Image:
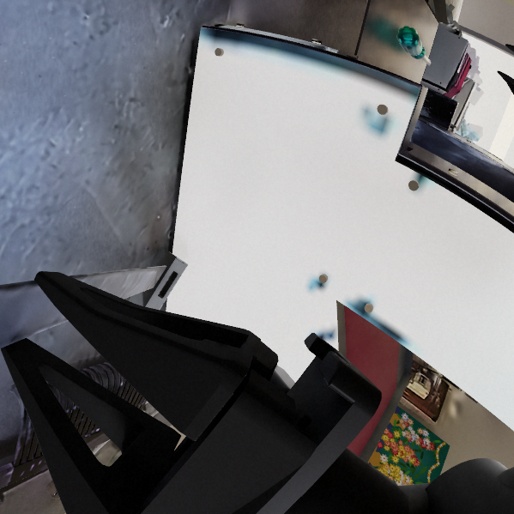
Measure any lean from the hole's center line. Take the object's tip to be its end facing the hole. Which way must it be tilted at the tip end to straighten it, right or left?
left
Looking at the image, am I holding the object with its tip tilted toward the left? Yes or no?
No
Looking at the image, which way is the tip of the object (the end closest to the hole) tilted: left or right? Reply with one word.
right
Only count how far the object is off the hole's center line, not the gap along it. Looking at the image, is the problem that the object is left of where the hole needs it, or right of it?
It's left of it.
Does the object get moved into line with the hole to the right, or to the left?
right
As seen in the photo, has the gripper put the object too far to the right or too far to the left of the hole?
It has put it too far to the left.
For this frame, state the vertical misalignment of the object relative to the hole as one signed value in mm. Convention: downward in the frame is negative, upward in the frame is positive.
+8.8 mm
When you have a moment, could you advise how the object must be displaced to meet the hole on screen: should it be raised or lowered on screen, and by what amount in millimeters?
Lowered, 8.8 mm
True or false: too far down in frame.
False
